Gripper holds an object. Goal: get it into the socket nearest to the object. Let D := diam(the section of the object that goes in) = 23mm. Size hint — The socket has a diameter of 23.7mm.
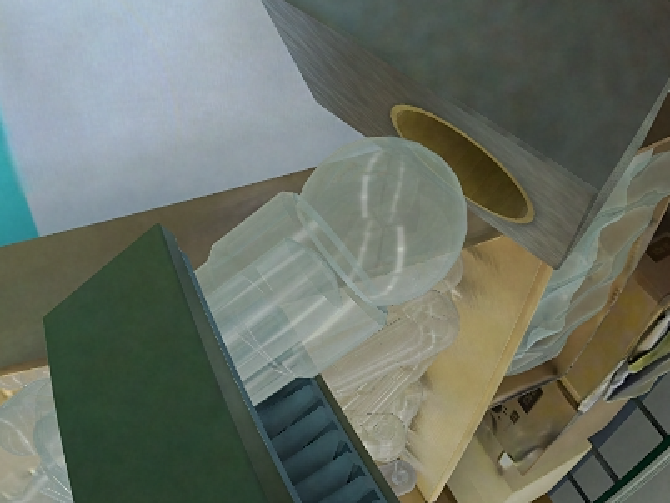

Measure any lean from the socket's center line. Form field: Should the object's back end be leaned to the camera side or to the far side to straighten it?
The back end should be leaned 9° to the camera side.

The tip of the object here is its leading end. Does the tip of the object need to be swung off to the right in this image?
No.

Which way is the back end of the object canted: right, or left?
It's canted left.

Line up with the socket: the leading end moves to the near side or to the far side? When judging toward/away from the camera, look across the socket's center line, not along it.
far side

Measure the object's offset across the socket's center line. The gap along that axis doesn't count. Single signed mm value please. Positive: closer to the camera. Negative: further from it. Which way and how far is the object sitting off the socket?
3.4

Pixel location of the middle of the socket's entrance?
(460, 166)

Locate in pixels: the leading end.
(448, 167)

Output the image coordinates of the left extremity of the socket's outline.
(396, 115)

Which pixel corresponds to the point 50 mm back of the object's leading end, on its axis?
(173, 375)

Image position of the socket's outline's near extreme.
(477, 146)

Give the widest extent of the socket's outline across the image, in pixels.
165 px

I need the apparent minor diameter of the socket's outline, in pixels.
47 px

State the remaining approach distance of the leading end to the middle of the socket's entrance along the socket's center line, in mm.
2.2 mm

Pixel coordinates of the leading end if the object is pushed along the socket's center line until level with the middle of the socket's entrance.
(457, 155)

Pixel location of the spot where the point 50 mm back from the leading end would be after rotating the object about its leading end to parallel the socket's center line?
(208, 443)

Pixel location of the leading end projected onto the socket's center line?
(451, 178)
